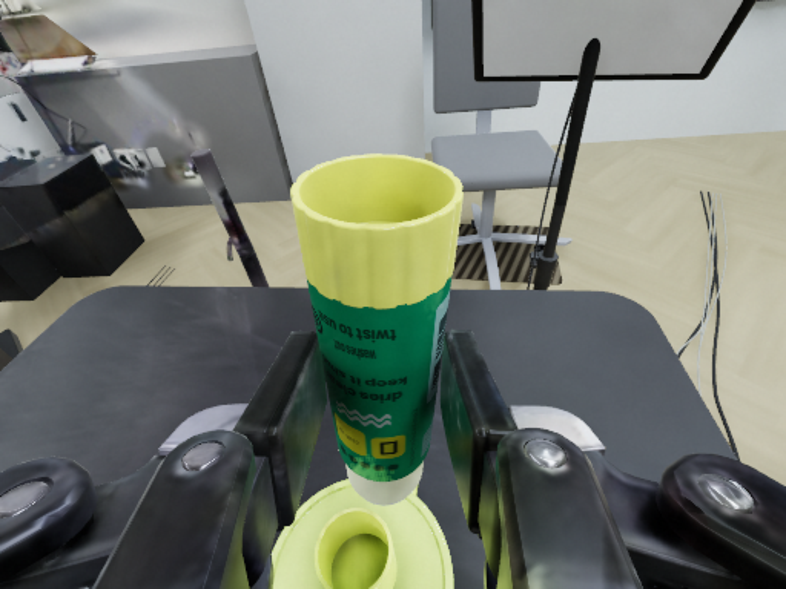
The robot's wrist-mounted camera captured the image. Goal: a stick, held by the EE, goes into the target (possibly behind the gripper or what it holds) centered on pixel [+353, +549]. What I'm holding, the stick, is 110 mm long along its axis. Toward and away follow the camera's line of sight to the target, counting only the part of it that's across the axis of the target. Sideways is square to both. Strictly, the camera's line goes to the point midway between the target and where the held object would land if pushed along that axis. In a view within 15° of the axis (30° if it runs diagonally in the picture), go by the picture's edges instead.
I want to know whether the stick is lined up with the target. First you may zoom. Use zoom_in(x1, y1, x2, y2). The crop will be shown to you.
zoom_in(130, 149, 570, 589)
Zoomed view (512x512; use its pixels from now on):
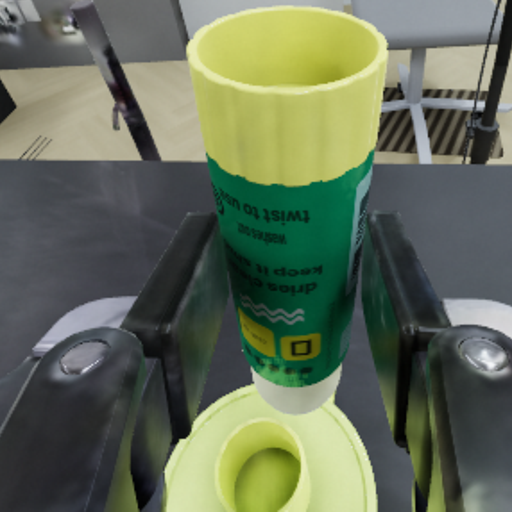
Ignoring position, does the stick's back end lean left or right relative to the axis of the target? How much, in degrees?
right, 4°
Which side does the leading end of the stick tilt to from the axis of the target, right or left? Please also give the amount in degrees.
left, 4°
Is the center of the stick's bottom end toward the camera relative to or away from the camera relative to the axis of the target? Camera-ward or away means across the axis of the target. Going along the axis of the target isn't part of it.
away
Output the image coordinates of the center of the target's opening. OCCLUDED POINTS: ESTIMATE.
(260, 466)
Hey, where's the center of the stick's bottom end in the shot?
(296, 373)
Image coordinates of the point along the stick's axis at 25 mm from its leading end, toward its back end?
(295, 332)
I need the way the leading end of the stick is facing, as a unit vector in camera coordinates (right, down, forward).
[0.00, 0.76, 0.65]
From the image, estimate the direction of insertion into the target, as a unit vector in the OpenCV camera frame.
[0.08, 0.75, 0.66]
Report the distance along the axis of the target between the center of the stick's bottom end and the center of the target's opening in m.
0.0322 m
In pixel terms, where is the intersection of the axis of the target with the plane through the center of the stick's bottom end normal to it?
(243, 432)
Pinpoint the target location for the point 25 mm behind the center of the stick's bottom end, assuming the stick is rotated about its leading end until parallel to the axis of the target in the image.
(288, 333)
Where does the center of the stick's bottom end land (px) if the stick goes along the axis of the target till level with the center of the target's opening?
(304, 413)
